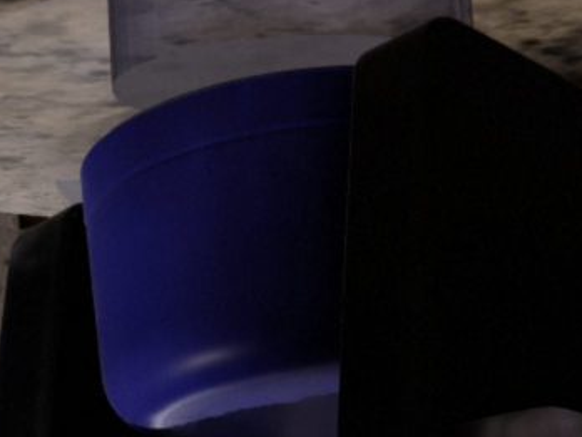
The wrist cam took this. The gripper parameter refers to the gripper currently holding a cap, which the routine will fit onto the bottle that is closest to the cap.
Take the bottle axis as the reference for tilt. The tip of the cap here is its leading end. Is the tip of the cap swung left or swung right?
It's swung left.
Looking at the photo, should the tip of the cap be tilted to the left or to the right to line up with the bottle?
To the right.
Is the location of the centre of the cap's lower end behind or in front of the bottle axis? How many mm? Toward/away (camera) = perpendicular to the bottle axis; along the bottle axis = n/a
0.5 mm in front
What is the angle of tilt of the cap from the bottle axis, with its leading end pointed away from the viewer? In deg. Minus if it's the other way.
8
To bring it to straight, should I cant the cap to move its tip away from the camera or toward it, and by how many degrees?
Tip toward the camera, 8°
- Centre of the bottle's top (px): [295, 83]
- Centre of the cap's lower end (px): [302, 149]
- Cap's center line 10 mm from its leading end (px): [319, 285]
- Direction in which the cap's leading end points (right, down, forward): [-0.13, -0.92, 0.37]
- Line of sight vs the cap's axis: 70 degrees
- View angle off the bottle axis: 76 degrees
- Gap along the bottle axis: 4.9 mm
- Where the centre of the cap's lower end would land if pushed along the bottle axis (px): [298, 81]
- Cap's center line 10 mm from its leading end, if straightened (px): [310, 291]
